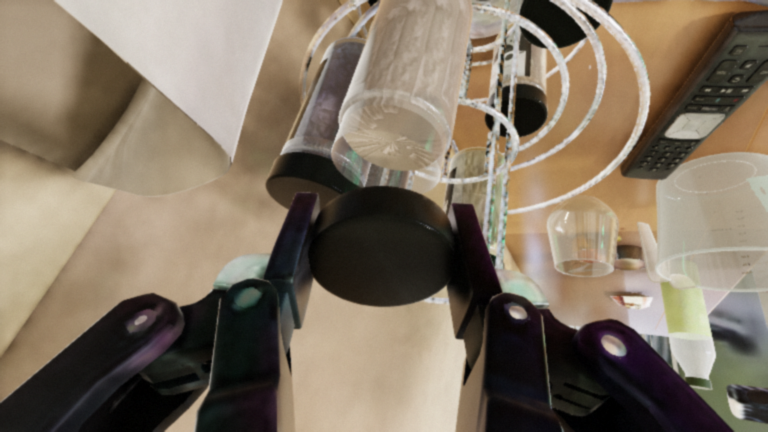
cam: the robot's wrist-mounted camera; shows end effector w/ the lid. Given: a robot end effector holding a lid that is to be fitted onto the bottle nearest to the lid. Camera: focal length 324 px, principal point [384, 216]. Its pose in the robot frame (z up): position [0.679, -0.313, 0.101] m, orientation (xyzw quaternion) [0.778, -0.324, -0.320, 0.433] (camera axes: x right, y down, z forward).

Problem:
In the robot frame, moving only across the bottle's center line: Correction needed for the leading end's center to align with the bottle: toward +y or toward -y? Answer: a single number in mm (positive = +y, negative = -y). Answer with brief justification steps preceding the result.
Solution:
Move to the right ≈ -5.2 mm, along [0.50, -0.86, 0.00]
Move further from the camera ≈ -1.9 mm, along [-0.86, -0.50, 0.00]
y: -5.2 × -0.86 + -1.9 × -0.5 = 5.4 mm
Final answer: +5.4

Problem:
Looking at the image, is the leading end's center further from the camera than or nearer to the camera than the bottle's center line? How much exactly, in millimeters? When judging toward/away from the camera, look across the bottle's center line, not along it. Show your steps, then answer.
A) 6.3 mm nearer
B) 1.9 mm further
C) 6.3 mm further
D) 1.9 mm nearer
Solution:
Leading end at [382, 238], bottle at [391, 142]
Gap along the axis ≈ 37.4 mm
Pushed straight on, it lands at [404, 148]
Its miss has a component of 3.2 px further from the camera
Scale that way ≈ 1.66 px/mm
Offset = 3.2 / 1.66 = 1.9 mm
Final answer: B

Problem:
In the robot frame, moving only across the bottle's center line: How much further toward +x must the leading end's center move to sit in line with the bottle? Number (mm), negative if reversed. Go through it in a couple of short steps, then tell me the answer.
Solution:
Move to the right ≈ -5.2 mm, along [0.50, -0.86, 0.00]
Move further from the camera ≈ -1.9 mm, along [-0.86, -0.50, 0.00]
x: -5.2 × 0.5 + -1.9 × -0.86 = -1.0 mm
Final answer: -1.0

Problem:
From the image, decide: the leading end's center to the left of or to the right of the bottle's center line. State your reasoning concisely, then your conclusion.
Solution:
Leading end at [382, 238], bottle at [391, 142]
Gap along the axis ≈ 37.4 mm
Pushed straight on, it lands at [404, 148]
Its miss has a component of 13.8 px to the right
Scale that way ≈ 2.67 px/mm
Offset = 13.8 / 2.67 = 5.2 mm
Final answer: Right

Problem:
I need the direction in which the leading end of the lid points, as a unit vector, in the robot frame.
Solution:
[-0.39, -0.06, -0.92]

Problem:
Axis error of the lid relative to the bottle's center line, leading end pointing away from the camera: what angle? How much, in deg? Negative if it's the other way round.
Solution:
+22

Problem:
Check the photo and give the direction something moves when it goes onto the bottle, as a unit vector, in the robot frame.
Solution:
[0.00, 0.00, -1.00]

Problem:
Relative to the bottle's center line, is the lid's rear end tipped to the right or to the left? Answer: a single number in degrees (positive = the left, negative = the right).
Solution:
-8
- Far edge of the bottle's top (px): [386, 168]
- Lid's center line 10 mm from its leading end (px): [381, 263]
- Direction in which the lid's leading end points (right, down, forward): [0.02, -0.70, 0.72]
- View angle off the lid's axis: 48°
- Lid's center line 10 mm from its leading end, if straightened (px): [375, 267]
